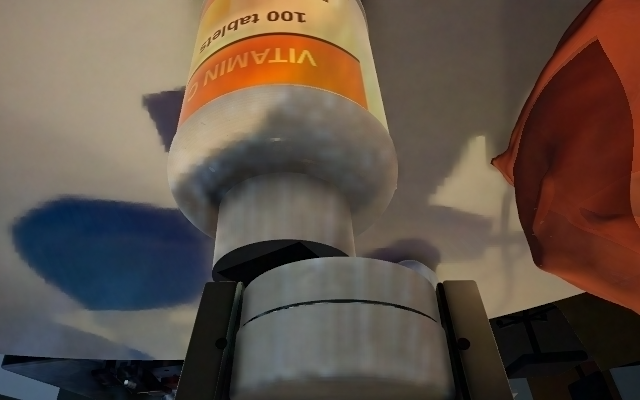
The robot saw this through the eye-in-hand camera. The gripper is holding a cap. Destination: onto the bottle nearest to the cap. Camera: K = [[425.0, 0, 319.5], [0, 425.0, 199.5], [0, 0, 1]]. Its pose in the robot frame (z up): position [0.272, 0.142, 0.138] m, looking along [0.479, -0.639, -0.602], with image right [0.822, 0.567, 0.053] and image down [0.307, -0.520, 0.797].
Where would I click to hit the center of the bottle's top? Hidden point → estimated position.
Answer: (285, 277)
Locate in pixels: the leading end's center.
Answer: (338, 304)
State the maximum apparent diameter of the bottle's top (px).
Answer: 146
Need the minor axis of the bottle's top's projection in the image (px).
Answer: 68
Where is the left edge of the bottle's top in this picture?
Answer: (212, 281)
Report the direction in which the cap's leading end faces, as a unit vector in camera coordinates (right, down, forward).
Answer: [0.00, -0.79, 0.61]
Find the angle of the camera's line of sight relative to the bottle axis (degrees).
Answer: 63.1
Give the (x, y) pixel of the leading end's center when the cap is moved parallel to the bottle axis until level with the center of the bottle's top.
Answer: (335, 269)
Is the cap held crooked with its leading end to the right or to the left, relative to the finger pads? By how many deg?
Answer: 0.4 degrees left
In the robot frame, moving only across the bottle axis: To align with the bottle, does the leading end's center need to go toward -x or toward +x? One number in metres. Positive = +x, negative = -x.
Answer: -0.007
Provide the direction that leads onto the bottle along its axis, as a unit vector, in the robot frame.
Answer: [0.00, 0.00, -1.00]
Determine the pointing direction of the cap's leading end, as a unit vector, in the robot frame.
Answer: [0.05, 0.02, -1.00]
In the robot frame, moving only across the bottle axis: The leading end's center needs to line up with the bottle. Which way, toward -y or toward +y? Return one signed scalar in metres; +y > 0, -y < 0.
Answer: -0.008
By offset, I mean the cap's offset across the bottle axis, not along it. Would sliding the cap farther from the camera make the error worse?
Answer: No
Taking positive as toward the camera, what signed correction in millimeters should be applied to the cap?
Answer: -2 mm
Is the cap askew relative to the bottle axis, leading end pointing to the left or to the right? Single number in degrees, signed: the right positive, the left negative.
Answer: 3.1
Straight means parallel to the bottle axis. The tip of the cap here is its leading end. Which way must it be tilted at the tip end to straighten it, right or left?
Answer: left
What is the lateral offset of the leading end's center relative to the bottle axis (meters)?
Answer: 0.011
